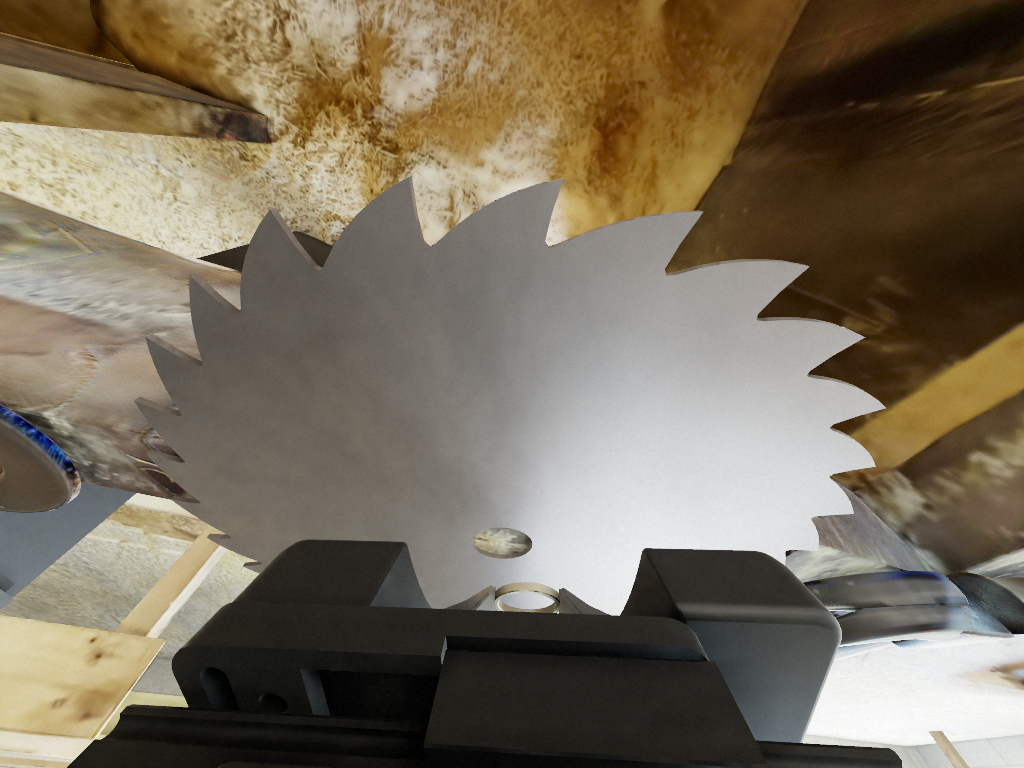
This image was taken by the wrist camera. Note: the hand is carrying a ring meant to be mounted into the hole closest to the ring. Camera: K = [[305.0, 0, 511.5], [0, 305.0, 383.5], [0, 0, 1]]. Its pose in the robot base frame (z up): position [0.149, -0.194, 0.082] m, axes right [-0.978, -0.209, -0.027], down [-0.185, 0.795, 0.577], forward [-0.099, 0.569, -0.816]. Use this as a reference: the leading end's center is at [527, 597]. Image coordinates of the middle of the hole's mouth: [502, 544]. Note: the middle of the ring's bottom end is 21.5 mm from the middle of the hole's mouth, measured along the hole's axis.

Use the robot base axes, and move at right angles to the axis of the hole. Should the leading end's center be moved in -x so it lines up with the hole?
No

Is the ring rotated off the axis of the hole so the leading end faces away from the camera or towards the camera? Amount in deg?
Away, 1°

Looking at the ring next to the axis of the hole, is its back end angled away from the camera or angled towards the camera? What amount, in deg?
Towards, 1°

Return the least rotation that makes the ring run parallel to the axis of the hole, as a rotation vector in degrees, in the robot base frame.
[-1, -1, 0]

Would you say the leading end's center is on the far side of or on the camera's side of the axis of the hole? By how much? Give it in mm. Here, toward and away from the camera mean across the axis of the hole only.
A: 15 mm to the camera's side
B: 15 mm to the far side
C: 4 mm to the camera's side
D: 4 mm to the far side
D

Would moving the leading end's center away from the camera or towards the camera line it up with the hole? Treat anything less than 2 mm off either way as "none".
Towards

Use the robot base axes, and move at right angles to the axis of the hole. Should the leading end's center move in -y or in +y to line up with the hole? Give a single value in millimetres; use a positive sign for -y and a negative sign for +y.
+2

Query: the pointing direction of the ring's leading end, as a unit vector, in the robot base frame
[-0.02, 0.02, -1.00]

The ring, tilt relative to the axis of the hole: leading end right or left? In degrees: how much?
Right, 1°

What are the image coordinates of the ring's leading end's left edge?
[493, 595]

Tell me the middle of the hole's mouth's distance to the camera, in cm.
17.3 cm

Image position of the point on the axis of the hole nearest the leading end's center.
[499, 592]

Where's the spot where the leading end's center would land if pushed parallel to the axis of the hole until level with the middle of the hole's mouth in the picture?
[526, 549]

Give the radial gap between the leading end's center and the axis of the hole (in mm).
13 mm
